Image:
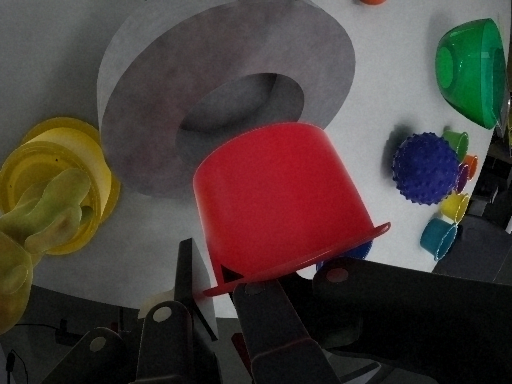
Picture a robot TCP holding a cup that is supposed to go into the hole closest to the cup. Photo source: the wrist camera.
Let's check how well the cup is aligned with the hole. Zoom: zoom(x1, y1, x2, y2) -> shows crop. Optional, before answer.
zoom(90, 30, 380, 320)
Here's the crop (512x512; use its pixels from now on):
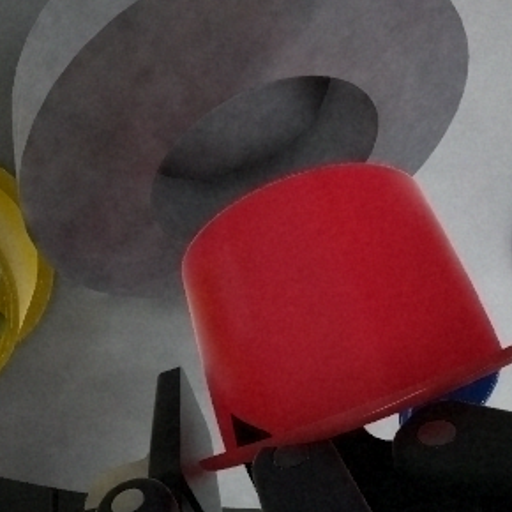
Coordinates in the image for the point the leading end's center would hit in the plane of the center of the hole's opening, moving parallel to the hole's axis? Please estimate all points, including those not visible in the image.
(270, 175)
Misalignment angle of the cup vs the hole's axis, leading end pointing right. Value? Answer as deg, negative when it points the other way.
7
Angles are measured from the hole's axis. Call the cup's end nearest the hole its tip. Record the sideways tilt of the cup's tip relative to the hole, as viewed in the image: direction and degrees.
Right, 7°
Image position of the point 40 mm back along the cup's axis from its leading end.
(365, 403)
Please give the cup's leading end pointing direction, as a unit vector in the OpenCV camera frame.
[-0.31, -0.89, 0.32]
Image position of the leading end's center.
(302, 234)
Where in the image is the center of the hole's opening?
(271, 174)
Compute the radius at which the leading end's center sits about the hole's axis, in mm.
1 mm
